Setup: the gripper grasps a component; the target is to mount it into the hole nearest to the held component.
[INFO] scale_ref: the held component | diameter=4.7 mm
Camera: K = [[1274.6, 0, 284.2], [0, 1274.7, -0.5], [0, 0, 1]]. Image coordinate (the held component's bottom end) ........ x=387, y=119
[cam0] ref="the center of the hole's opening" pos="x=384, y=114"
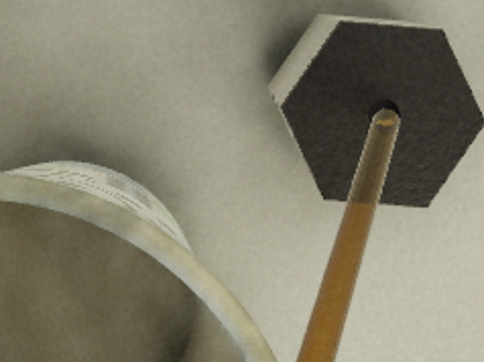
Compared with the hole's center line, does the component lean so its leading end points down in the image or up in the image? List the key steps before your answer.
Leading end at x=387, y=119
50 mm back along its center line: x=343, y=266
If it were straight, that would be at x=438, y=158
The difference has a component of 112.8 px down in the image
At about 7.11 px/mm, that's 112.8 / 7.11 = 15.9 mm
Its back end leans asin(15.9 / 50) = 19° that way, so its leading end points up in the image
Final answer: Up
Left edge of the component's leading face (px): x=373, y=118
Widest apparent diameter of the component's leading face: 27 px
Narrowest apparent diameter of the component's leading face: 24 px
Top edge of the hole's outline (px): x=384, y=98
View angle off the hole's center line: 10 degrees
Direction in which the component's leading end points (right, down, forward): [0.20, -0.33, 0.92]
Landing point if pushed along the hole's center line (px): x=383, y=117
